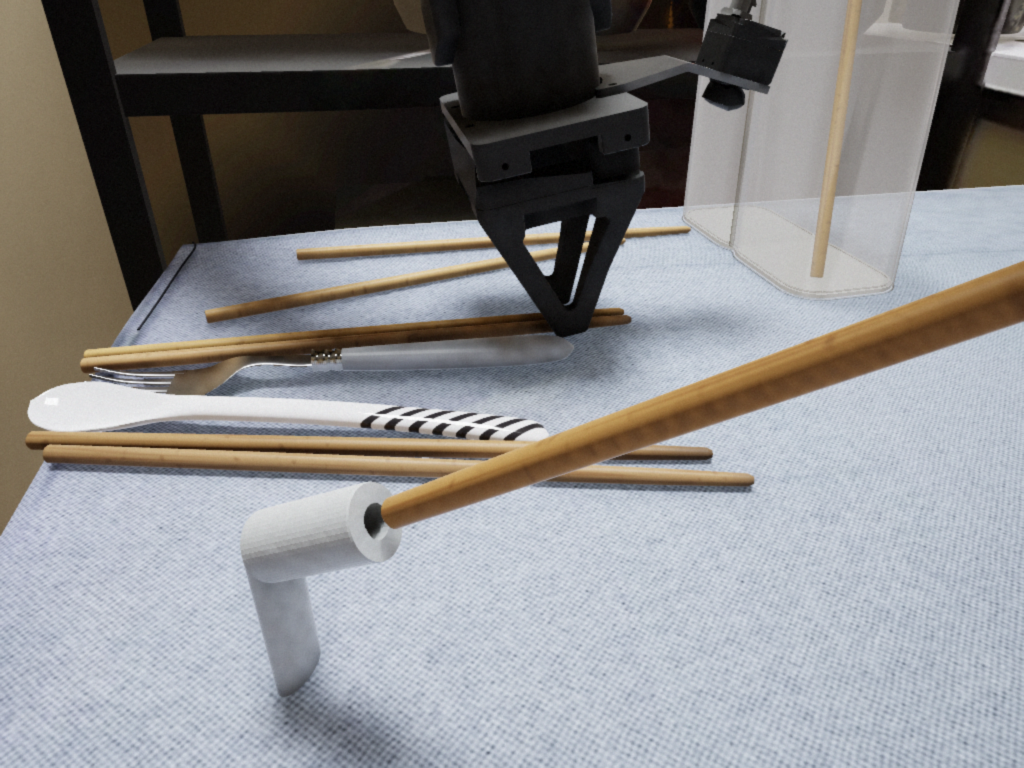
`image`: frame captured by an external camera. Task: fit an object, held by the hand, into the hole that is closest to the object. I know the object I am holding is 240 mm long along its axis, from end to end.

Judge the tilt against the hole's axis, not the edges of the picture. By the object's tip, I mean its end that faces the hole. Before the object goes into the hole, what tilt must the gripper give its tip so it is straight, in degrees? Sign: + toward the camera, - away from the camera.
+6.4°

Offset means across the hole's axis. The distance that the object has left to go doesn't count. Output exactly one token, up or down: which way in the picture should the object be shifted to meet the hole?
down

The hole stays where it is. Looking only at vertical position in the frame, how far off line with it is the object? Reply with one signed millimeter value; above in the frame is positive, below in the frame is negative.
+1 mm

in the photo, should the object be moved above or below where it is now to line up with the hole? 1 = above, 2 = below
2

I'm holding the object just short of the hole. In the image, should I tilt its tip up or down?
Up

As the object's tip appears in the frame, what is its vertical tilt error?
Tip tilted down

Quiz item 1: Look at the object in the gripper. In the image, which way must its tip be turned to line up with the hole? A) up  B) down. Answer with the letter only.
A
